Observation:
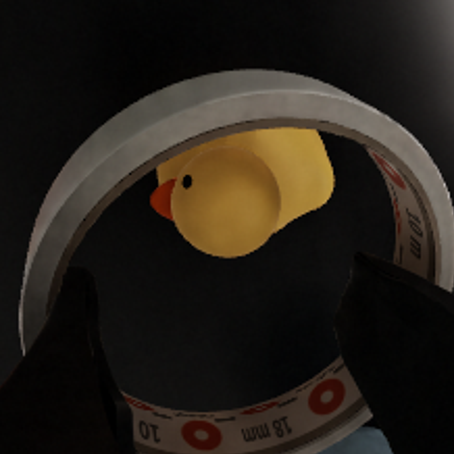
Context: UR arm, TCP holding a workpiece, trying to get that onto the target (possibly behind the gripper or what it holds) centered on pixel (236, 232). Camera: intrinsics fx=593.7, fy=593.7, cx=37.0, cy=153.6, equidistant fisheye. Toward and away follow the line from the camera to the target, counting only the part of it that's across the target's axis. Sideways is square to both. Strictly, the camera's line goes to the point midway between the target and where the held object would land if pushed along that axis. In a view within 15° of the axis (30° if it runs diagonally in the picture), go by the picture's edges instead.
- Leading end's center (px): [236, 278]
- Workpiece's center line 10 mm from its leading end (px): [247, 303]
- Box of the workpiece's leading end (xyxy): [27, 68, 419, 428]
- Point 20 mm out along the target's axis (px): [254, 284]
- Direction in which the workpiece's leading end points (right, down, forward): [0.06, -0.32, 0.95]
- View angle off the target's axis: 36 deg
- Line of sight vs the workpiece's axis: 34 deg
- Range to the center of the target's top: 14.3 cm
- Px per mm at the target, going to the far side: 3.4
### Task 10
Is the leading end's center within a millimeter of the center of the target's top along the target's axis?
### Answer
No
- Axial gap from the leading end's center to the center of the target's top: 16.9 mm
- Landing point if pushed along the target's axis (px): [222, 234]
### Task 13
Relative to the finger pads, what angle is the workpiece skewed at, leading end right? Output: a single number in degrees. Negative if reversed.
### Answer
4
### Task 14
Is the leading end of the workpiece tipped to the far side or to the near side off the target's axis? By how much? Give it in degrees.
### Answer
Far side, 6 deg
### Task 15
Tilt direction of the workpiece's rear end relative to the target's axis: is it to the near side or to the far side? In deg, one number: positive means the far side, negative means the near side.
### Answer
-6
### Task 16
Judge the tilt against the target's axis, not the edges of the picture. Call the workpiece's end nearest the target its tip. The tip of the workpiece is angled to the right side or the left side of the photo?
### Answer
It is angled to the left side.
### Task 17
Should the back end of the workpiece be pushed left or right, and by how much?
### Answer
Left, 5°
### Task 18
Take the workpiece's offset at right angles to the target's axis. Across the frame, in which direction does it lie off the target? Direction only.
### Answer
left
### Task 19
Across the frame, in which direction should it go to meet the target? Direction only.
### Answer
right
